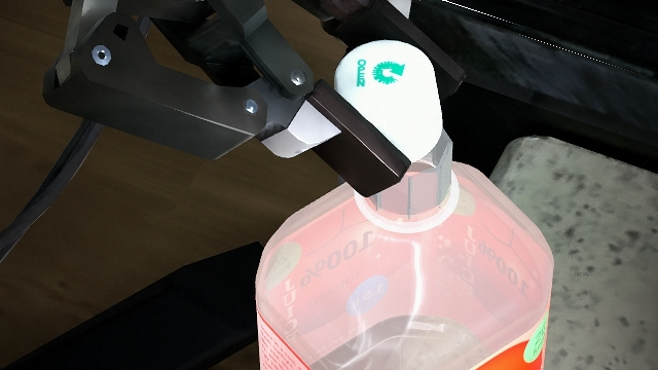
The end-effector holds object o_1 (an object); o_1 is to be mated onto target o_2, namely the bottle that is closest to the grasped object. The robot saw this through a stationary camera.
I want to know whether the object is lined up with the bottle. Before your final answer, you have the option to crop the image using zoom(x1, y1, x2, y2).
zoom(310, 40, 510, 240)
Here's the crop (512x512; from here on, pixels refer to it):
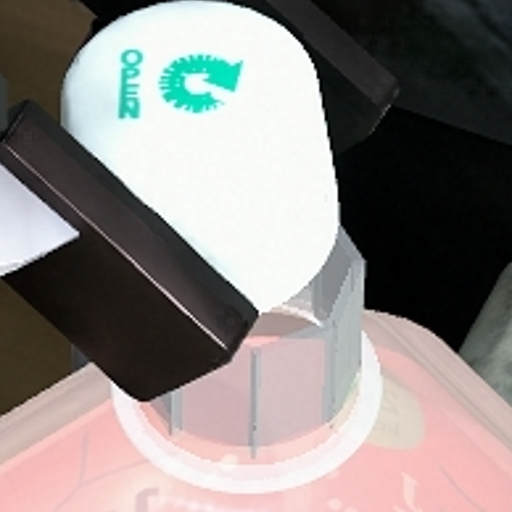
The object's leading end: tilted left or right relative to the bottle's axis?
Right
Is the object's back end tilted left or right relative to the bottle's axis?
Left
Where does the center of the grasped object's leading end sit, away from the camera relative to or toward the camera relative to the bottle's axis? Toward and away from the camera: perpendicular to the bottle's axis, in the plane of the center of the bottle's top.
Away
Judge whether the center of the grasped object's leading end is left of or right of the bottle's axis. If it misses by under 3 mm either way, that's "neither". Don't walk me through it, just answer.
Left
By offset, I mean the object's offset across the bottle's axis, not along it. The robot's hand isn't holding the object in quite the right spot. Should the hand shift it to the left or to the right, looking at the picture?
It should shift it to the right.
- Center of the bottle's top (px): (249, 266)
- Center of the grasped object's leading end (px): (200, 220)
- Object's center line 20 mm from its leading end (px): (190, 109)
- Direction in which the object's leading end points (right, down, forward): [0.07, 0.63, 0.78]
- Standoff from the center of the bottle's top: 6 mm
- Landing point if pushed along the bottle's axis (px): (200, 251)
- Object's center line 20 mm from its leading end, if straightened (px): (202, 109)
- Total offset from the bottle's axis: 6 mm
